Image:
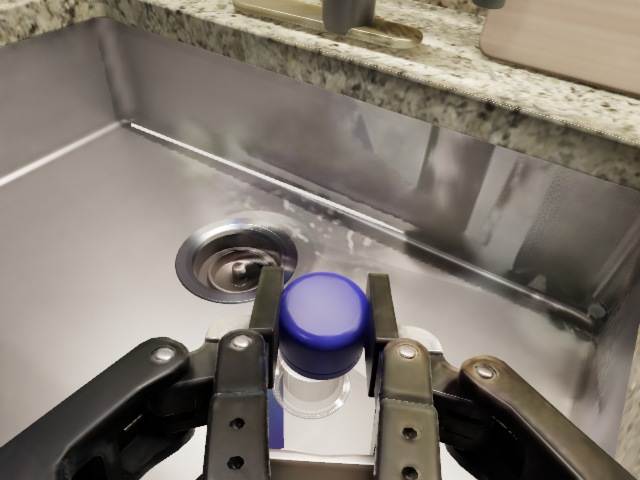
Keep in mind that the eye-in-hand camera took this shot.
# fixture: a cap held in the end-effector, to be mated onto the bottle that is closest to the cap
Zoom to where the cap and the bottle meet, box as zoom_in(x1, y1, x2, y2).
zoom_in(250, 280, 390, 420)
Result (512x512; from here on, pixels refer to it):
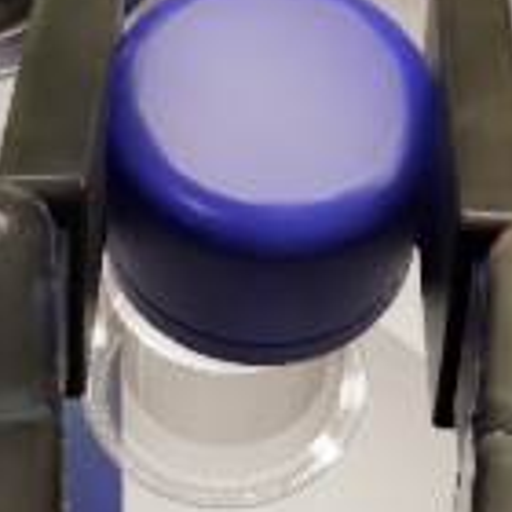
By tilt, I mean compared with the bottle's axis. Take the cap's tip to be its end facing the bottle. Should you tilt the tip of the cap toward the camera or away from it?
toward
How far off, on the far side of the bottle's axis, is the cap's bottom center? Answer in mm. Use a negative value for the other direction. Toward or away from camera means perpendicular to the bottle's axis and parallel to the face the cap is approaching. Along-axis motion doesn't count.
0
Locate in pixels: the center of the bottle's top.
(231, 258)
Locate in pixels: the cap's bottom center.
(259, 222)
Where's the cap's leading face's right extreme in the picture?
(415, 233)
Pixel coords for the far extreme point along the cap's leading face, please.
(266, 93)
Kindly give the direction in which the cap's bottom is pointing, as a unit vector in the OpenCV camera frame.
[-0.05, 0.68, 0.73]
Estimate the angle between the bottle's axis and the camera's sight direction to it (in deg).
34
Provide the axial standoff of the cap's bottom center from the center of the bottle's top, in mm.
7
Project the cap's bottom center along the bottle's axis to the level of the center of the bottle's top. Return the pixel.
(256, 261)
